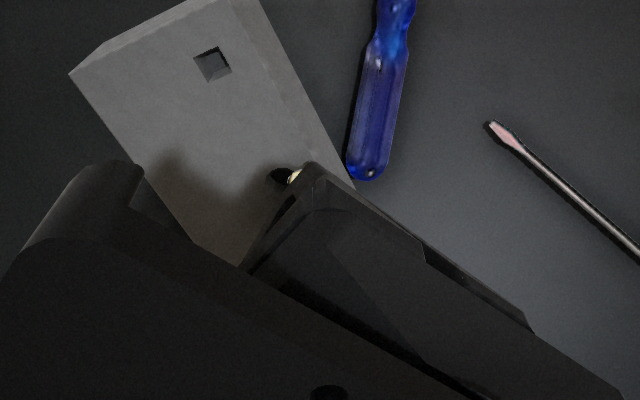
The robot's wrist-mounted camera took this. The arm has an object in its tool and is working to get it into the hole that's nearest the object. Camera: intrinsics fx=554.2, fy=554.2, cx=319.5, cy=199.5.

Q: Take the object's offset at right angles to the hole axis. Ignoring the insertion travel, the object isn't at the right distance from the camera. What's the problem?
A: It's too close to the camera.
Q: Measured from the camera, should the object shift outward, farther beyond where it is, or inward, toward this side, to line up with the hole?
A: Outward
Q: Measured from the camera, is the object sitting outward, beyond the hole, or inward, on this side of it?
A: Inward
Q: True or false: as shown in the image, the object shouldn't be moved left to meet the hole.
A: False
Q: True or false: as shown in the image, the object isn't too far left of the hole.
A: True
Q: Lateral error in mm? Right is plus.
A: 5.9 mm
